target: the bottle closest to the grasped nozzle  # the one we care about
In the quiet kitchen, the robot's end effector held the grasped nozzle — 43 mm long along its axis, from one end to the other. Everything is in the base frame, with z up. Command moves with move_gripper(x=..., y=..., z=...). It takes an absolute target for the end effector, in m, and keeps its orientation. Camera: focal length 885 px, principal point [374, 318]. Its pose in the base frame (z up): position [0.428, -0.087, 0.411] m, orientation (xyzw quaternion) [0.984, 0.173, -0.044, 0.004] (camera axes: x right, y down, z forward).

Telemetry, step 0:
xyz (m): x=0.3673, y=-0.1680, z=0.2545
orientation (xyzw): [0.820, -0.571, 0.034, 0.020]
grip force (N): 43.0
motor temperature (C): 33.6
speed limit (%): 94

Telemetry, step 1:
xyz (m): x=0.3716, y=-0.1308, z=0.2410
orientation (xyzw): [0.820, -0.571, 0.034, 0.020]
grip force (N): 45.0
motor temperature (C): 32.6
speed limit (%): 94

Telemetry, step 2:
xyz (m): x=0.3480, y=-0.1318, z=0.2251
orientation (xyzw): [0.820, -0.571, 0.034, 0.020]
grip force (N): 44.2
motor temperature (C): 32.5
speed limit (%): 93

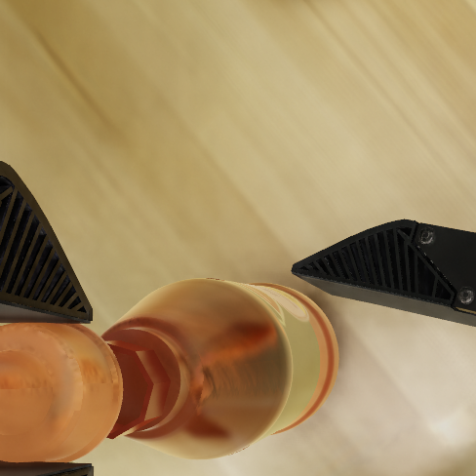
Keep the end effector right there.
move_gripper(x=0.3480, y=-0.1318, z=0.2251)
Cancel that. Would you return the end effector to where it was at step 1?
move_gripper(x=0.3716, y=-0.1308, z=0.2410)
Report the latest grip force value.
44.2 N
